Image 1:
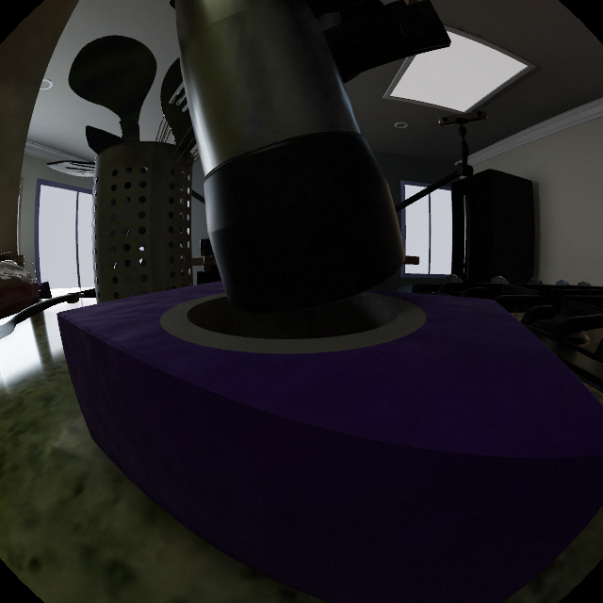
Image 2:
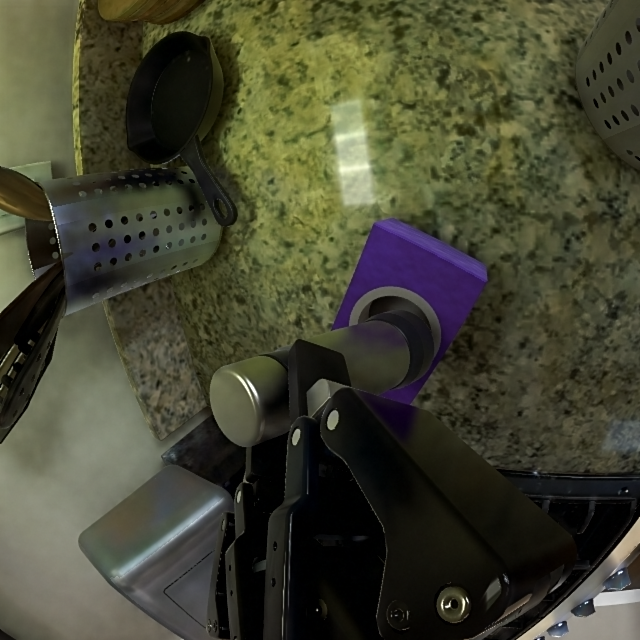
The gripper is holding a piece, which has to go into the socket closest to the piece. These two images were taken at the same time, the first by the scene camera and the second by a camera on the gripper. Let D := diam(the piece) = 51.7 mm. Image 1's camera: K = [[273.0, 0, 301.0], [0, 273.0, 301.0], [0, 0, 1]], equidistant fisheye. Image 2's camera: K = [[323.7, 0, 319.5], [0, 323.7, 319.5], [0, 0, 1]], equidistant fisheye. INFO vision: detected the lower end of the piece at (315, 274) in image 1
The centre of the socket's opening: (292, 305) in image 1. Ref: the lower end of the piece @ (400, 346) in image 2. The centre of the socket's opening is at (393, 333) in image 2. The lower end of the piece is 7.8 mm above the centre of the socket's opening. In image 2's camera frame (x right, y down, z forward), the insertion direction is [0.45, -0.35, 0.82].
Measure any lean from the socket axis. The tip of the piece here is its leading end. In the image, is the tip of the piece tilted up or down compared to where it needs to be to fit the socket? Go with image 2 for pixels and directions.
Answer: down
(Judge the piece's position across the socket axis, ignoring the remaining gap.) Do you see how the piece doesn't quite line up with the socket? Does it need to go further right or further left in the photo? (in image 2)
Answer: It needs to go further left.
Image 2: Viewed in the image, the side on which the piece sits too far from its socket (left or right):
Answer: Right
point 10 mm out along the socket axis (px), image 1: (292, 268)
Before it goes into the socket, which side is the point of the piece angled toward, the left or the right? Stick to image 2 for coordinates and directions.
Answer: It's angled toward the right.
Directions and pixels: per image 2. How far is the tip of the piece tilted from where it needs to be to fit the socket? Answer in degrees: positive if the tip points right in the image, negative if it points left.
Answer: +12°
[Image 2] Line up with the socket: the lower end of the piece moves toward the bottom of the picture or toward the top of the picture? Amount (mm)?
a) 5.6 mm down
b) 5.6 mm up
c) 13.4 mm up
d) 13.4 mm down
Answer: b
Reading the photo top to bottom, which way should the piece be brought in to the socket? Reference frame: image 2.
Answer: Toward the top
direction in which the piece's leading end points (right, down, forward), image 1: [0.26, 0.90, 0.35]
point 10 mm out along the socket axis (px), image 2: (389, 338)
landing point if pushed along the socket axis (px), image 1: (315, 300)
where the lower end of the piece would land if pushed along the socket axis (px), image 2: (402, 342)
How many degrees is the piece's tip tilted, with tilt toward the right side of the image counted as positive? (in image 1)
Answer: 15°
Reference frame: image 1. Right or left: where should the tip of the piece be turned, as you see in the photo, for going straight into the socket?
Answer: left
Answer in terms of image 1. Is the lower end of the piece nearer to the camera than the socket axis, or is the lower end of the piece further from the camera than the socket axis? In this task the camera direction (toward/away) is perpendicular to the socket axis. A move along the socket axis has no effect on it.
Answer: further
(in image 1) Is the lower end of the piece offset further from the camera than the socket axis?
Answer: yes
